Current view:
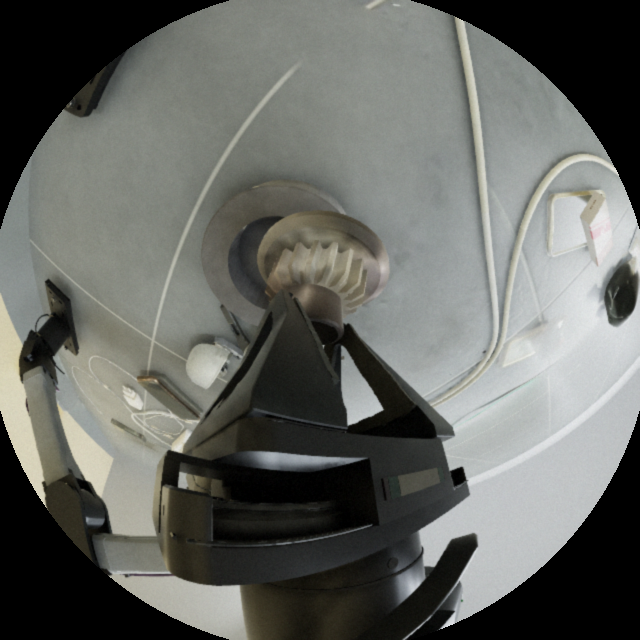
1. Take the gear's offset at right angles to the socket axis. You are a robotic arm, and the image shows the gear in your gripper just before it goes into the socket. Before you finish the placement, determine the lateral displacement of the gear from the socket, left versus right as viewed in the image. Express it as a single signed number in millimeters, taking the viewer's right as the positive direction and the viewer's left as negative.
+30 mm
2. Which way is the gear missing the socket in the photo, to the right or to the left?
It's missing it to the right.
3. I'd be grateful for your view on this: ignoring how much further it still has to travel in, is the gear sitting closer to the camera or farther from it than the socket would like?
closer
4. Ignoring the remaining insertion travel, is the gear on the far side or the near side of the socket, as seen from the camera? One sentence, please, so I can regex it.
It is on the near side.
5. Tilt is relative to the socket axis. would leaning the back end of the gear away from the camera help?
no
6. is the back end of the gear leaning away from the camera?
yes
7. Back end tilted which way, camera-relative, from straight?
Away from the camera.
